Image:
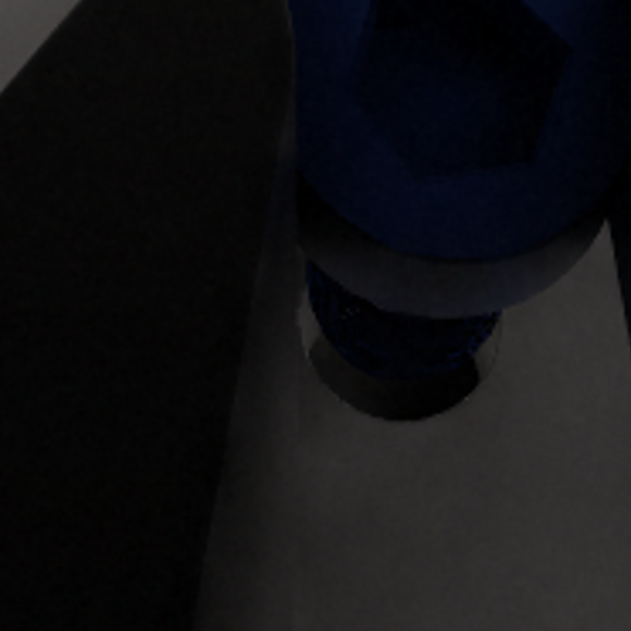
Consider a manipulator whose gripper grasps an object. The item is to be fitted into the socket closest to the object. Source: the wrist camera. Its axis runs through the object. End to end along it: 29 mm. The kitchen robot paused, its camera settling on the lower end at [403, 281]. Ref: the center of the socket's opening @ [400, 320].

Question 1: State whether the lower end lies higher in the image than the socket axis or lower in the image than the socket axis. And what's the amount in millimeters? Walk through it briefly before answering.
Lower end at [403, 281], socket at [400, 320]
Gap along the axis ≈ 12.5 mm
Pushed straight in, it lands at [394, 353]
Its miss has a component of 33.5 px down in the image
Scale that way ≈ 21.85 px/mm
Offset = 33.5 / 21.85 = 1.5 mm
Answer: Lower, 1.5 mm

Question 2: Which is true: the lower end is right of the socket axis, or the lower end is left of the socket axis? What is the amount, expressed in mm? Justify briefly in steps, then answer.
Lower end at [403, 281], socket at [400, 320]
Gap along the axis ≈ 12.5 mm
Pushed straight in, it lands at [394, 353]
Its miss has a component of 6.5 px left
Scale that way ≈ 21.89 px/mm
Offset = 6.5 / 21.89 = 0.3 mm
Answer: Left, 0.3 mm
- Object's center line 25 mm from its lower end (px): [447, 101]
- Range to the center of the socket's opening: 14.5 cm
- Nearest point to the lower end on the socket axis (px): [409, 245]
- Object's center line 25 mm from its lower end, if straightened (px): [427, 93]
